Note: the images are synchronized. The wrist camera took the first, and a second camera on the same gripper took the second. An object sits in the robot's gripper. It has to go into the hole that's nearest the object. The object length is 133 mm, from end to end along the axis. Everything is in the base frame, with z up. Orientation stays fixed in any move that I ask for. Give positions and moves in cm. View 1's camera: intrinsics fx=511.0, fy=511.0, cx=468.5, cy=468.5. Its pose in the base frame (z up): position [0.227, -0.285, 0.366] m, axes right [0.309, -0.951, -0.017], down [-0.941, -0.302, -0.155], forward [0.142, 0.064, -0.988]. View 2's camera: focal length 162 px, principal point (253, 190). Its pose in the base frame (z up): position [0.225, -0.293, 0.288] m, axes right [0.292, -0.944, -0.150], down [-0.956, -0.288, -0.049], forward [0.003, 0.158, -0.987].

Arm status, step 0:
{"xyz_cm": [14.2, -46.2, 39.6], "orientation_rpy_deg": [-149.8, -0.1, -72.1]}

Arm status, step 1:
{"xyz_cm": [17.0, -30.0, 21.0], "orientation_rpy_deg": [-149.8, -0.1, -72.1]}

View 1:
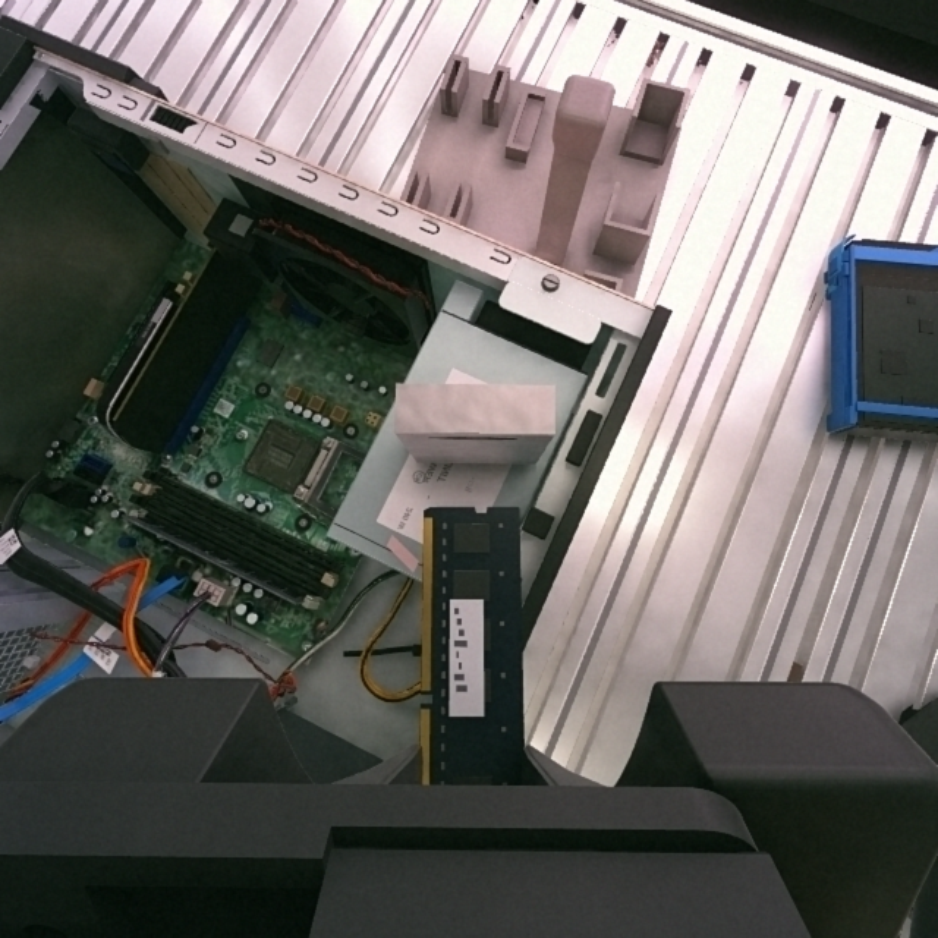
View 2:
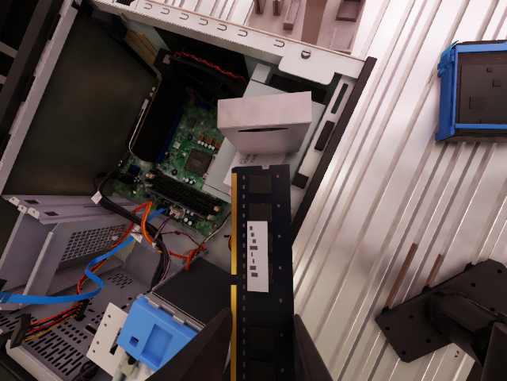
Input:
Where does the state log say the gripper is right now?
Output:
[17.0, -30.0, 21.0]
